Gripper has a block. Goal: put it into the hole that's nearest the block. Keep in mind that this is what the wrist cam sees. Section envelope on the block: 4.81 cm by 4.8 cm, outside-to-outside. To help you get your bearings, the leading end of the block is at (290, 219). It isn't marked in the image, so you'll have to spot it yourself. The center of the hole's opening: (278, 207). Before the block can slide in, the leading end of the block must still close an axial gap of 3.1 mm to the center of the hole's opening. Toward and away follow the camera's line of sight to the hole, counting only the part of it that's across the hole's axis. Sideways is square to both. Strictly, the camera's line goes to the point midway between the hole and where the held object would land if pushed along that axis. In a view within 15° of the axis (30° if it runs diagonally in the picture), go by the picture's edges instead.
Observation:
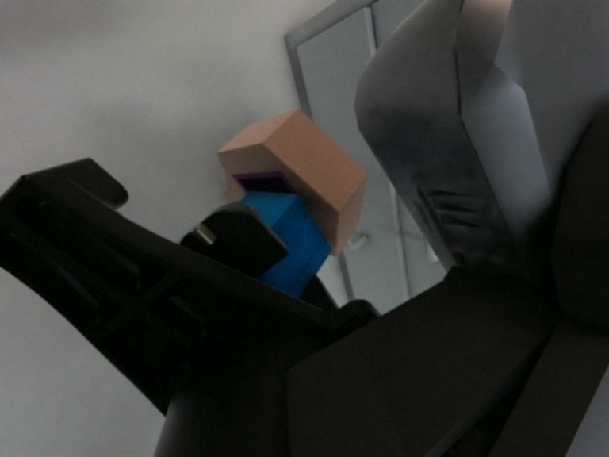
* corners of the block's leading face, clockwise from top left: (249, 190), (298, 193), (333, 250), (284, 238)
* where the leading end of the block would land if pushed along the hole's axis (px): (293, 216)
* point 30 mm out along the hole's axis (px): (248, 240)
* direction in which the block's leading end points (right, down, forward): [0.55, -0.72, 0.41]
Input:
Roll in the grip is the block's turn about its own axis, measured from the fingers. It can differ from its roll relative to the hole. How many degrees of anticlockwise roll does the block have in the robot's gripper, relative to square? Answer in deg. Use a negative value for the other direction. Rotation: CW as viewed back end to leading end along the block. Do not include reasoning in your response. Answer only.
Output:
-14.0
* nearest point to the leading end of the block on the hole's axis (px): (275, 210)
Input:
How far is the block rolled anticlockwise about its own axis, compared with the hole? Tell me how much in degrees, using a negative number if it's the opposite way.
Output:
-2.7
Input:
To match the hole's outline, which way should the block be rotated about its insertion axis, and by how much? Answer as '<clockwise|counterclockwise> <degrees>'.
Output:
counterclockwise 2.7
